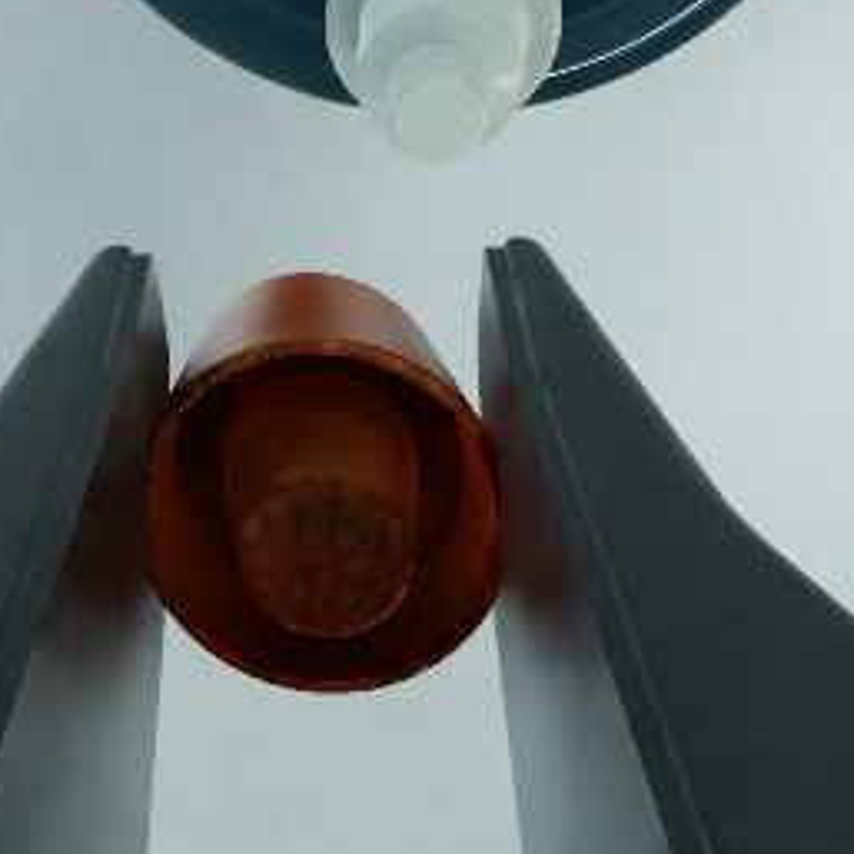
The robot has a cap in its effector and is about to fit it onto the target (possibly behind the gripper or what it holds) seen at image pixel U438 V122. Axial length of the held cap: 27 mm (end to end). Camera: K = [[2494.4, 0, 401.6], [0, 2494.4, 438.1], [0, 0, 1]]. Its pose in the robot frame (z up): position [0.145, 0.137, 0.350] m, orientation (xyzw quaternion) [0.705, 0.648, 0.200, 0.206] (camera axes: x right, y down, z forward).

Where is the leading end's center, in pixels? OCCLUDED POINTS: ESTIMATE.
[317, 395]
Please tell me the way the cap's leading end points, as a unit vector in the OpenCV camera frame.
[0.01, -0.33, 0.94]
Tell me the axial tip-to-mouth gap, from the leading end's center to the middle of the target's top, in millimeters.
31.2 mm
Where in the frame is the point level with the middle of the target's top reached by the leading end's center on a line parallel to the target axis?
[323, 147]
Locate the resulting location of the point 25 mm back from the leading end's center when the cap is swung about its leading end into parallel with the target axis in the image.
[310, 669]
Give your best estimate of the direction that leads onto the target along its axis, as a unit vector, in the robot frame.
[0.00, 0.00, -1.00]
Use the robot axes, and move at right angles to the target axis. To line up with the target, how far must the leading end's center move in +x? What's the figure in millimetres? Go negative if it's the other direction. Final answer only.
-1.2
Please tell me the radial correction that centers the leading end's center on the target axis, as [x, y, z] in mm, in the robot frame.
[-1.2, 7.9, 0.0]
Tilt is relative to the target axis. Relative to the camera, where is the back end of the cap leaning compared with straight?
Toward the camera
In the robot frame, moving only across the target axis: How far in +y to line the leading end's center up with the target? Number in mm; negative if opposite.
7.9
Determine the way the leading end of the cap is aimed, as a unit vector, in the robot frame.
[0.25, 0.00, -0.97]
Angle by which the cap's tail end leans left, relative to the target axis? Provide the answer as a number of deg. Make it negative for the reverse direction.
1
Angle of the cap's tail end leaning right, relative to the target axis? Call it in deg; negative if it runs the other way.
-1
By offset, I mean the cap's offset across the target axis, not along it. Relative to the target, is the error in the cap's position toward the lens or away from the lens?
Away from the lens
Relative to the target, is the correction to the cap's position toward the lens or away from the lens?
Toward the lens
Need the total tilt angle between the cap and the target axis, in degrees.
14°
